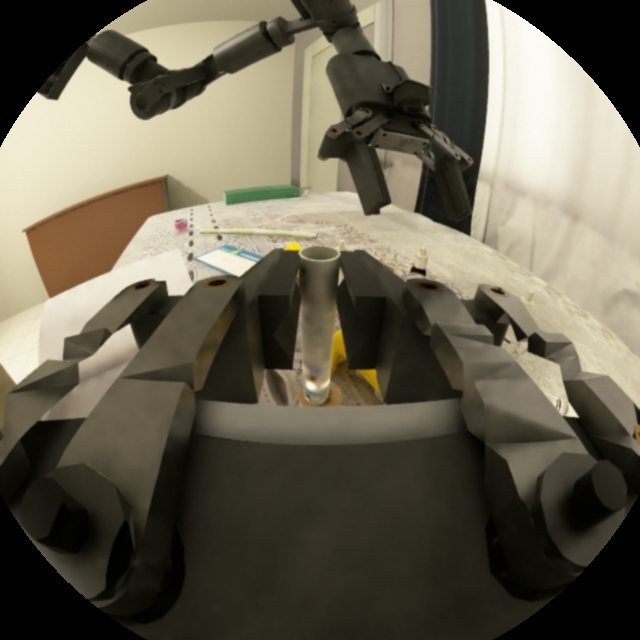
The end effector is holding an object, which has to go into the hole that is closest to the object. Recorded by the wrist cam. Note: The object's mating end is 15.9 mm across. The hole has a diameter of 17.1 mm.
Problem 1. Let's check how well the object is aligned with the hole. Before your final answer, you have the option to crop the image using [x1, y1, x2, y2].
[270, 330, 370, 430]
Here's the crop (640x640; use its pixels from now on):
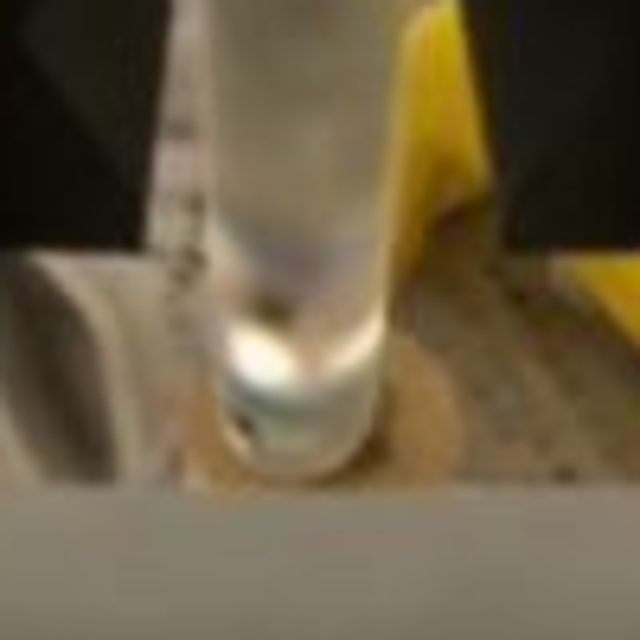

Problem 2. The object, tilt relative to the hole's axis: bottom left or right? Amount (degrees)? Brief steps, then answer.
Bottom at [294, 431]
50 mm back along its center line: [303, 74]
If it were straight, that would be at [311, 71]
The difference has a component of 8.6 px left
At about 12.49 px/mm, that's 8.6 / 12.49 = 0.7 mm
Its upper end leans asin(0.7 / 50) = 1° that way, so its bottom points right
So: right, 1 degree

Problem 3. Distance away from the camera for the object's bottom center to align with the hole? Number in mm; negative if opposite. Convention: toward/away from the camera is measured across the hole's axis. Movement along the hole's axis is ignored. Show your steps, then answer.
Bottom at [294, 431], hole at [323, 416]
Gap along the axis ≈ 2.0 mm
Pushed straight in, it lands at [293, 442]
Its miss has a component of 27.4 px towards the camera
Scale that way ≈ 7.77 px/mm
Offset = 27.4 / 7.77 = 3.5 mm
So: 3.5

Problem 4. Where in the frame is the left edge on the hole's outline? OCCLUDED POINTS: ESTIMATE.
[241, 411]

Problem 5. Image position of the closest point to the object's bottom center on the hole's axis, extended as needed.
[323, 405]
